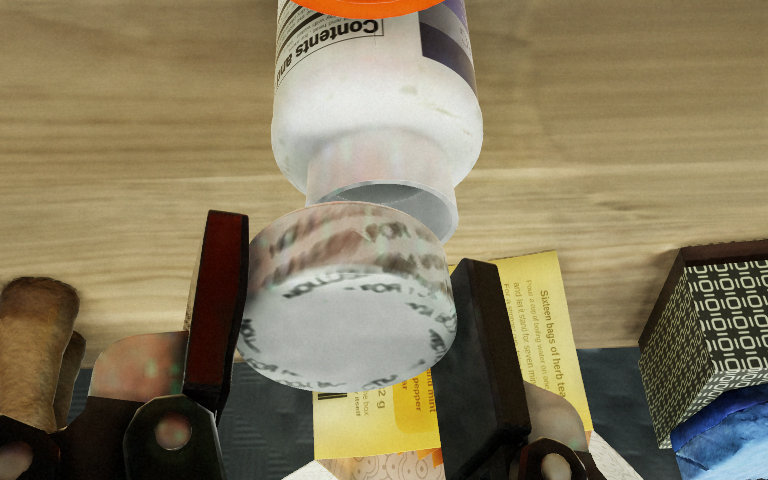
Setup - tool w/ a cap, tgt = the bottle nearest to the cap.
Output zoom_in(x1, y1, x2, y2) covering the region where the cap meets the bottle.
zoom_in(200, 10, 590, 400)
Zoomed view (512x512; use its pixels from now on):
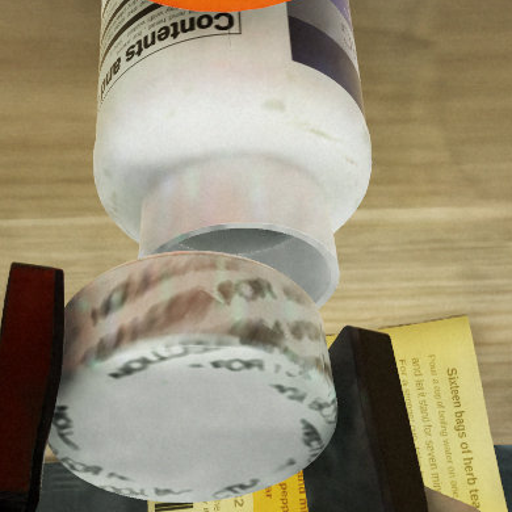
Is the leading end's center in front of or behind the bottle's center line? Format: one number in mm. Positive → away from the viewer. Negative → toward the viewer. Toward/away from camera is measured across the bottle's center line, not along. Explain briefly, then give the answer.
Leading end at (190, 336), bottle at (238, 283)
Gap along the axis ≈ 10.5 mm
Pushed straight on, it lands at (189, 276)
Its miss has a component of 9.1 px toward the viewer
Scale that way ≈ 3.61 px/mm
Offset = 9.1 / 3.61 = 2.5 mm
Answer: -2.5
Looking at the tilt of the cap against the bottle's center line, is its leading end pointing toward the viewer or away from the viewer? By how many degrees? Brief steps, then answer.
Leading end at (190, 336)
10 mm back along its center line: (192, 392)
If it were straight, that would be at (192, 398)
The difference has a component of 4.9 px toward the viewer
At about 3.23 px/mm, that's 4.9 / 3.23 = 1.5 mm
Its rear end leans asin(1.5 / 10) = 9° that way, so its leading end points away from the viewer
Answer: Away, 9°
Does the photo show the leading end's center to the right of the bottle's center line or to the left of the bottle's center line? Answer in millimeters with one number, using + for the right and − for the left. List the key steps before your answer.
Leading end at (190, 336), bottle at (238, 283)
Gap along the axis ≈ 10.5 mm
Pushed straight on, it lands at (189, 276)
Its miss has a component of 48.2 px to the left
Scale that way ≈ 6.56 px/mm
Offset = 48.2 / 6.56 = 7.3 mm
Answer: -7.3
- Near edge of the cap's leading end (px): (184, 244)
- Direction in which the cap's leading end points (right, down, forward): [-0.06, -0.76, 0.65]
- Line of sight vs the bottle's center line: 57°
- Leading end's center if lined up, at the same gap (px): (241, 343)
